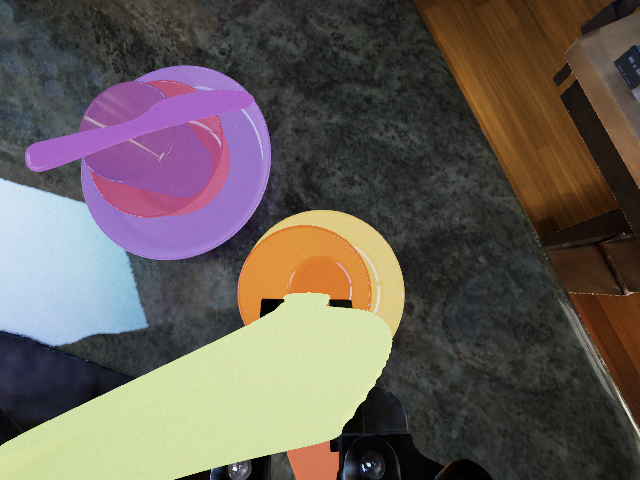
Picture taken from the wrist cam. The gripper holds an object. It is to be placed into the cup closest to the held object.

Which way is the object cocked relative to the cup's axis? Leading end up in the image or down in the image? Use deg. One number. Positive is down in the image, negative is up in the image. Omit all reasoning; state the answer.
0

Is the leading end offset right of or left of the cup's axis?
right

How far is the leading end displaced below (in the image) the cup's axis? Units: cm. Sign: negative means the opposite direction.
0.16

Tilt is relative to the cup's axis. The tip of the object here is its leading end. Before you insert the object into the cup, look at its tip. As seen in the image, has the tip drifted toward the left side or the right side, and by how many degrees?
The left side, 7 degrees

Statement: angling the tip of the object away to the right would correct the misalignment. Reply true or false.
true
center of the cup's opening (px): [302, 292]
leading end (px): [308, 295]
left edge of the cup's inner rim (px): [240, 292]
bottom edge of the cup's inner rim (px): [302, 359]
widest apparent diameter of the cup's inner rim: 131 px
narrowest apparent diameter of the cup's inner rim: 127 px
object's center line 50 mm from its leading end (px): [305, 300]
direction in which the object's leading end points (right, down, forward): [-0.01, 0.13, 0.99]

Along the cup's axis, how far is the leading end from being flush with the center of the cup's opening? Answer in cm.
Unclear when looking along the axis: about 0.00 to 1.00 cm. A side view would settle it.
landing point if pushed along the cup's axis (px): [310, 295]
